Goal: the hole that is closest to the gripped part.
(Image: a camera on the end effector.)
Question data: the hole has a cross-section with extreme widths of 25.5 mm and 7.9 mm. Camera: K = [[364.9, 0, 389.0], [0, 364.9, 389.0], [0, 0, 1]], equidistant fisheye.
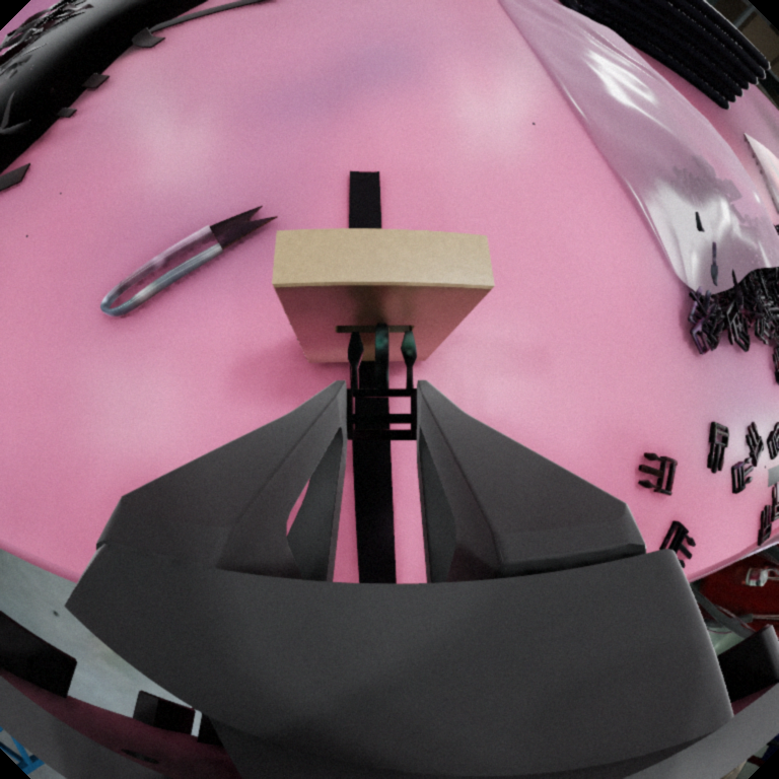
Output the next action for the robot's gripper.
Tilt the gripped part's rear end 2.1° to the right and 3.4° toward the viewer, pivoting on its leading end. Turn it 9.3° clockwise, as seen from its rear end. Shift the gripped part 0.3 cm to the left and 0.5 cm away from the viewer. Then push it straight in.
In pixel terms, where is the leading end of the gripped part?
(382, 324)
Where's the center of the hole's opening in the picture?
(374, 328)
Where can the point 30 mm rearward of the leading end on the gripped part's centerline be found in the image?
(382, 421)
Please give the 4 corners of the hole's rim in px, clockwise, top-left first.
(334, 325), (415, 325), (411, 332), (335, 333)
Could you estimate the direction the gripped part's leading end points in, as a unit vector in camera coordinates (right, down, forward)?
[0.00, -1.00, 0.08]
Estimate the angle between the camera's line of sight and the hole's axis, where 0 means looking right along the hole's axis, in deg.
72.3°
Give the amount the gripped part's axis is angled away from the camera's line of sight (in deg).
75.0°
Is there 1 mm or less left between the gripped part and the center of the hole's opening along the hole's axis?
yes
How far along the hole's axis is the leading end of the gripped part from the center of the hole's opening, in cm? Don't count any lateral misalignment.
0.0 cm
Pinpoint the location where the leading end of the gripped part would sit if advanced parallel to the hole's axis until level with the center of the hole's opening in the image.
(382, 323)
